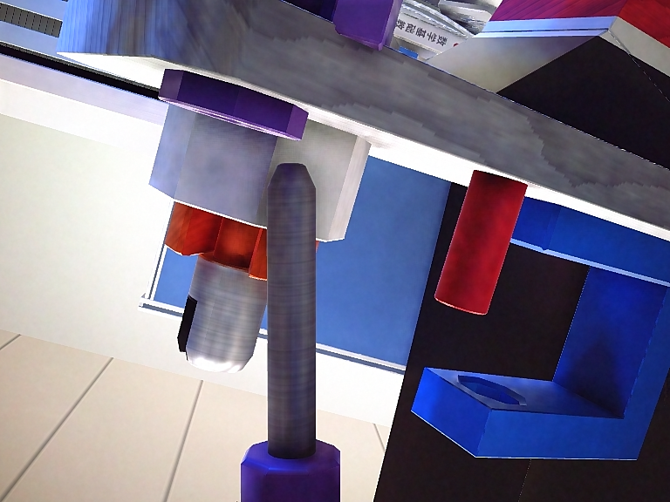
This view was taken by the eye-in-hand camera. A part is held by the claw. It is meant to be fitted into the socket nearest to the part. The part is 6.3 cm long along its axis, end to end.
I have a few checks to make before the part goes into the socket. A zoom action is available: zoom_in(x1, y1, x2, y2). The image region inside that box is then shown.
zoom_in(90, 0, 430, 340)
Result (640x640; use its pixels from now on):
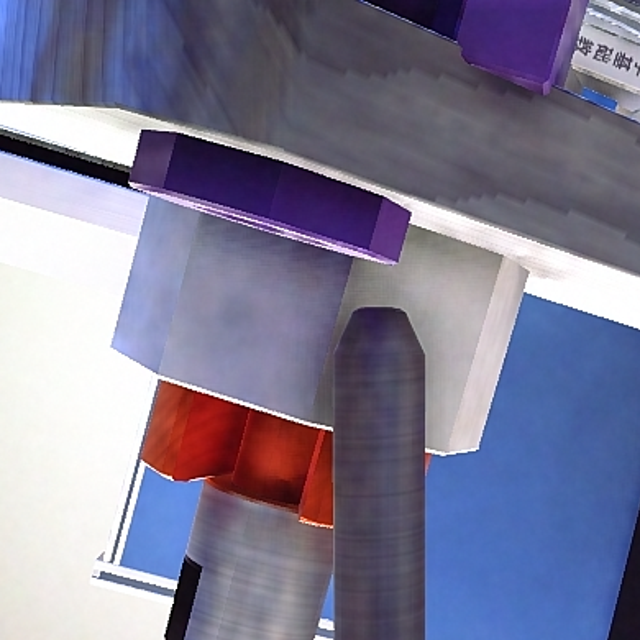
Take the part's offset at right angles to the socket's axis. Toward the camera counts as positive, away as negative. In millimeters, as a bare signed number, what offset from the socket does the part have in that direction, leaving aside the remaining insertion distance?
-4.4
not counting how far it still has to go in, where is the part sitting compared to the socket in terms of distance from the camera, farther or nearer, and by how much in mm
farther, 4.4 mm
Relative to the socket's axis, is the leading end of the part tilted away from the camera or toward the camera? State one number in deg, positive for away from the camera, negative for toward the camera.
+5
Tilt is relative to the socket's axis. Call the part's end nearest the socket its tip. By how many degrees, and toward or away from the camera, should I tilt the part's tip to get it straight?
5 degrees, toward the camera.
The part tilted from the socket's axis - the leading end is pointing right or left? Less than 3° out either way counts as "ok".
left
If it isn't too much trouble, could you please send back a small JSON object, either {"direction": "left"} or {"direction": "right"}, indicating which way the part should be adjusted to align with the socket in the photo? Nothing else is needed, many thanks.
{"direction": "left"}
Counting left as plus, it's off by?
-9.5 mm
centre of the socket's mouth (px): (264, 226)
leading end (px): (379, 308)
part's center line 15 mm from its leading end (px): (379, 507)
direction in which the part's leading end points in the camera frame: [0.00, -1.00, -0.06]
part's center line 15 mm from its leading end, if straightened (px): (325, 498)
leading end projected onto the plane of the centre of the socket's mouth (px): (390, 266)
